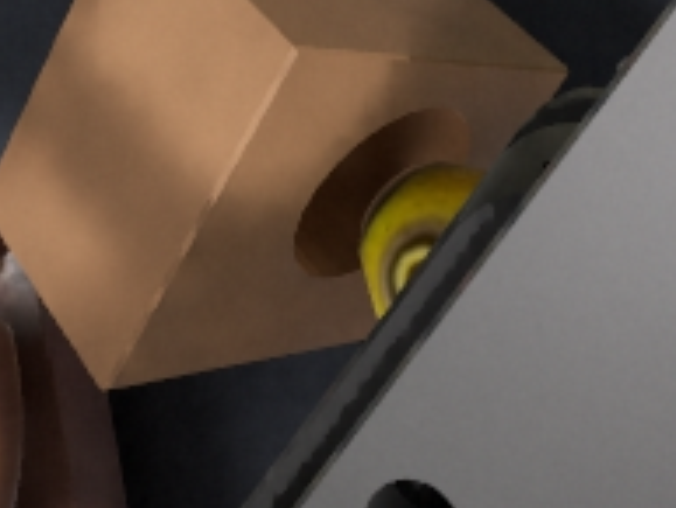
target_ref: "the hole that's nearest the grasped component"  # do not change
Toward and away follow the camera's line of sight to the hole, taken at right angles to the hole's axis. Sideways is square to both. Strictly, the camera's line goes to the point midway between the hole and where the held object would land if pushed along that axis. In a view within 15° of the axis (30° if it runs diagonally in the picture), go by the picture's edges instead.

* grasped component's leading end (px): (393, 198)
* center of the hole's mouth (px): (384, 195)
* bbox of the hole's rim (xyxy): [293, 107, 470, 278]
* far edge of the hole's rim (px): (417, 230)
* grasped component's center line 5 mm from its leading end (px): (418, 222)
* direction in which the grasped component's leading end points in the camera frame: [-0.67, -0.60, 0.43]
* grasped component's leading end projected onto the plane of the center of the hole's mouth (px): (382, 187)
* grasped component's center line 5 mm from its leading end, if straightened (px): (416, 222)

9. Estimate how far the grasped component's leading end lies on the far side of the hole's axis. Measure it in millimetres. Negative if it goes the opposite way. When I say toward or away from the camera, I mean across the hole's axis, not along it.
-2.0

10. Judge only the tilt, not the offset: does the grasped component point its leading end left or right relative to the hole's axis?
left

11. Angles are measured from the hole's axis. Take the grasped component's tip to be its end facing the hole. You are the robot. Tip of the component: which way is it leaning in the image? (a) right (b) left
b

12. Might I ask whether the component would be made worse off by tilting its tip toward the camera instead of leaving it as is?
Yes

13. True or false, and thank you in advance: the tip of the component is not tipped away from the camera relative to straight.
True
